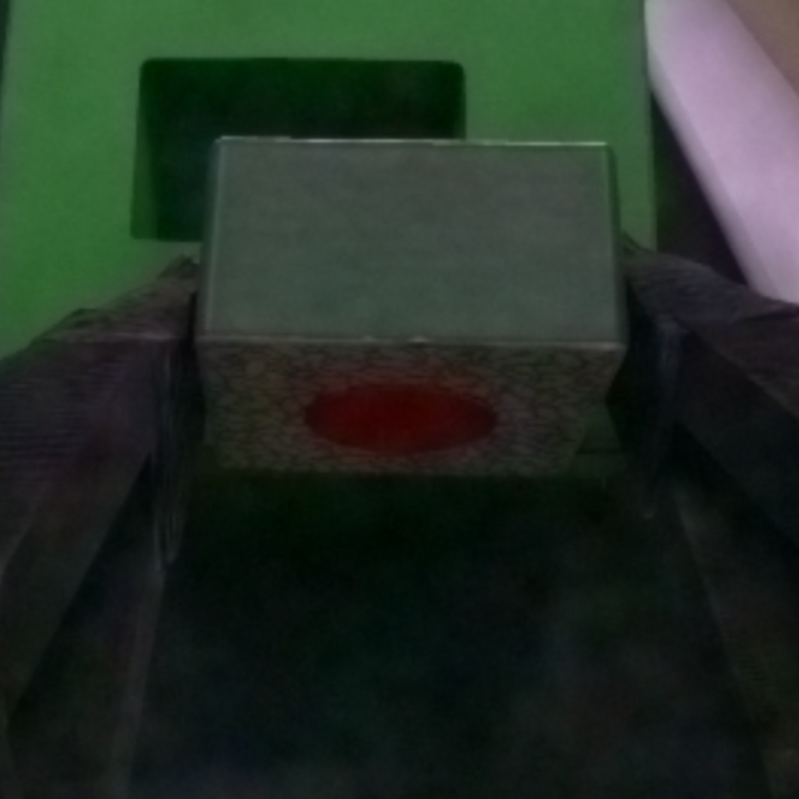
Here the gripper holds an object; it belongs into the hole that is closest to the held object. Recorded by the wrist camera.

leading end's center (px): (392, 382)
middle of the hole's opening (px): (299, 150)
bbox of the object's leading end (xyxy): [216, 288, 565, 478]
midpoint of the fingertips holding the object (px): (397, 277)
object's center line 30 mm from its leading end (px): (403, 269)
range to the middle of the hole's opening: 16.7 cm
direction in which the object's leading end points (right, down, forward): [-0.01, 0.51, 0.86]
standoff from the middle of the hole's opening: 3.0 mm
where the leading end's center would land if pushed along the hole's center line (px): (392, 386)

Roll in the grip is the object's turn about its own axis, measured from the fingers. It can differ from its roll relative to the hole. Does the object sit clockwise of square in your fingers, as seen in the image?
Yes

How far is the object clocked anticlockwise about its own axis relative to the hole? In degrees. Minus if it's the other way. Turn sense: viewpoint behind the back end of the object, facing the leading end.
0

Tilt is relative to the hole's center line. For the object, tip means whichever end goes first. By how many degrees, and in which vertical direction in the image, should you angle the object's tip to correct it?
12° up

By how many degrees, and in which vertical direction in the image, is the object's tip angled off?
12° down

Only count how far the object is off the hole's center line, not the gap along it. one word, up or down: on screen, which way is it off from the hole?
down

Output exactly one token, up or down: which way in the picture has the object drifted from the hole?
down

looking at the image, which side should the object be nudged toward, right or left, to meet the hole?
left

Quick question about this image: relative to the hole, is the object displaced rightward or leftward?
It's displaced rightward.
